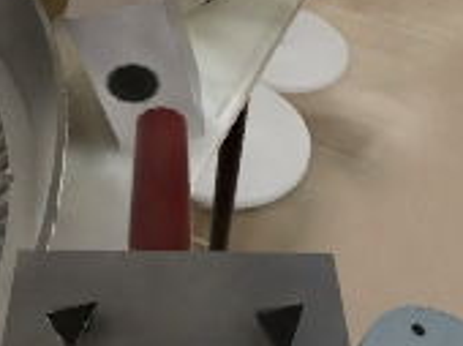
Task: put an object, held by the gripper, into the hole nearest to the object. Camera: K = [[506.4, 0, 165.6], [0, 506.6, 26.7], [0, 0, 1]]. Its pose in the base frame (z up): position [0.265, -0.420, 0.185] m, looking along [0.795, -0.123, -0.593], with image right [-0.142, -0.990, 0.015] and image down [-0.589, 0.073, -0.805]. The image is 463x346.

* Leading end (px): [161, 117]
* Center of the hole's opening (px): [133, 84]
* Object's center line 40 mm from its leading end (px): [160, 209]
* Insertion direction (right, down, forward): [-0.01, -0.59, 0.80]
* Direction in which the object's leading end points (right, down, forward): [0.00, -0.62, 0.78]
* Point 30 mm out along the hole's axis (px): [129, 138]
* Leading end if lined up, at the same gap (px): [130, 117]
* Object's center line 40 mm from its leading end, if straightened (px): [161, 206]
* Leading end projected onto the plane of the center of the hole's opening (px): [160, 85]
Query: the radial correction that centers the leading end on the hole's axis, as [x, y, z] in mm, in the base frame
[1.6, 11.8, 0.4]
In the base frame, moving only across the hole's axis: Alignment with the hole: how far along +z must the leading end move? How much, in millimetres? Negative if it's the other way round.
0
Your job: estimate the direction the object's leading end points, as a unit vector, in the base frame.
[0.99, -0.14, 0.04]
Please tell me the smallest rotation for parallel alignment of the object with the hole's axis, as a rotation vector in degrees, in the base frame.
[0, 2, 0]
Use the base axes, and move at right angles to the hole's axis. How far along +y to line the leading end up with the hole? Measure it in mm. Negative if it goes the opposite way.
12
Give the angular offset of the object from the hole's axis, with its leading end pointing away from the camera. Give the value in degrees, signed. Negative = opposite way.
-2
